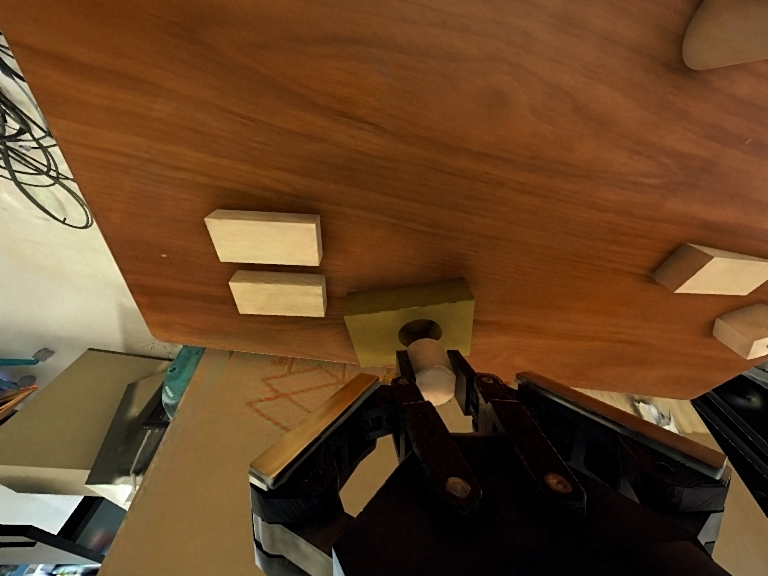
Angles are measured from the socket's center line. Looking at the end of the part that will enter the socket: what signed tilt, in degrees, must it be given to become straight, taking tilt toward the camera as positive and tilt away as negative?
16.5°
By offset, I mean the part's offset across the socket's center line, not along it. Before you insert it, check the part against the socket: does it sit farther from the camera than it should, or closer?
Farther
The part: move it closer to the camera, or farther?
Closer
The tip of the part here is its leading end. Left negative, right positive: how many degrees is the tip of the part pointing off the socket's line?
-3.5°
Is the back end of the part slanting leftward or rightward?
It slants rightward.
